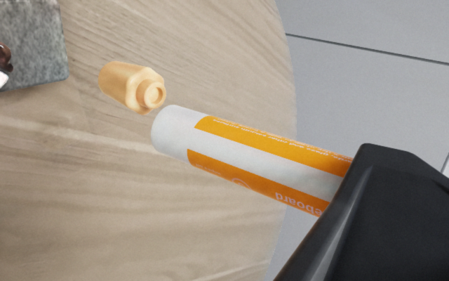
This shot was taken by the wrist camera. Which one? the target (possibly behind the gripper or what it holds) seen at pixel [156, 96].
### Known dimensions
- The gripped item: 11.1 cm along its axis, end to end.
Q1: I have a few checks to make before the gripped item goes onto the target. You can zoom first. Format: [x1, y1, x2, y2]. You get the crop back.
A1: [60, 40, 260, 240]
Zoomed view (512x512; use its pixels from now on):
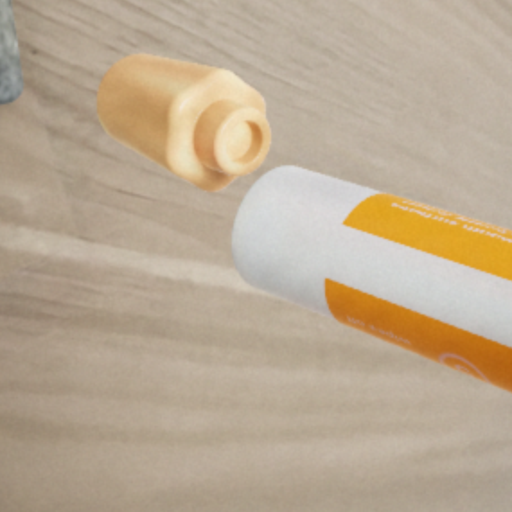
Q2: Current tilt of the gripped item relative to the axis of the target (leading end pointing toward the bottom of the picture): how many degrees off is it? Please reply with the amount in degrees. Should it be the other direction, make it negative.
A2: 4
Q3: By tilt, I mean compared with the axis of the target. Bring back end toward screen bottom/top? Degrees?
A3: Toward screen bottom, 4°
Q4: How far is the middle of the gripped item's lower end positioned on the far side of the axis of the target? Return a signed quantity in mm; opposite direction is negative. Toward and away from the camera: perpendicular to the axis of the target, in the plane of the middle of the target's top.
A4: -4.0
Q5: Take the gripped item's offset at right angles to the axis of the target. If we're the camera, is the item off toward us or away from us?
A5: toward us
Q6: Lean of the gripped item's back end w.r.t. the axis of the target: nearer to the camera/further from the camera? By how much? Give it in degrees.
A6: 4 deg further
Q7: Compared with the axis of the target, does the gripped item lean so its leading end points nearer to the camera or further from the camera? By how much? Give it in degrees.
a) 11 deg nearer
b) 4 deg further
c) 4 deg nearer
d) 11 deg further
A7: c
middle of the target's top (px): [245, 143]
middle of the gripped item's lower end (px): [277, 227]
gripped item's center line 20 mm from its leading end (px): [392, 268]
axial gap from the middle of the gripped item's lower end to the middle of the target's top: 17.1 mm
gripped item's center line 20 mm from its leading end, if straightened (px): [382, 277]
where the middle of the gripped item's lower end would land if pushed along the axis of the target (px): [201, 191]
